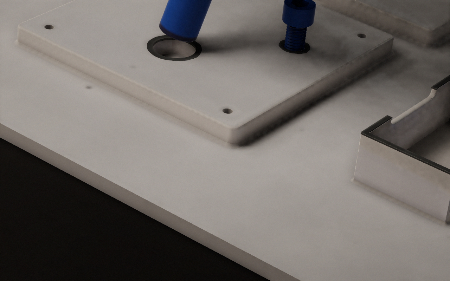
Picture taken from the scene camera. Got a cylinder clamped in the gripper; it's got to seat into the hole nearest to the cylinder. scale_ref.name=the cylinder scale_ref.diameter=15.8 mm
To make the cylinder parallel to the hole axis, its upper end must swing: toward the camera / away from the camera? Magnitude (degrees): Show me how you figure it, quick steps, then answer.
If it were straight, the cylinder would be seen about 63° from end-on
It's seen about 69° from end-on
Its upper end leans 69 - 63 = 6° away from the camera, so its leading end points toward the camera
Final answer: Toward, 6°
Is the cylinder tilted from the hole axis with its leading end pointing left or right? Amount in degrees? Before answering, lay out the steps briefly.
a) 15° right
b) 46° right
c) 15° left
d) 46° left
Leading end at (177, 32)
10 mm back along its center line: (186, 10)
If it were straight, that would be at (179, 10)
The difference has a component of 6.7 px right
At about 2.56 px/mm, that's 6.7 / 2.56 = 2.6 mm
Its upper end leans asin(2.6 / 10) = 15° that way, so its leading end points left
Final answer: c
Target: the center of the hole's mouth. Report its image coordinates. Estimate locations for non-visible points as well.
(174, 47)
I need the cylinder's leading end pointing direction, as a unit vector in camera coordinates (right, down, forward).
[-0.35, 0.84, 0.41]
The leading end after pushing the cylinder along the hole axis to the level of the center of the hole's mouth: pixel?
(176, 45)
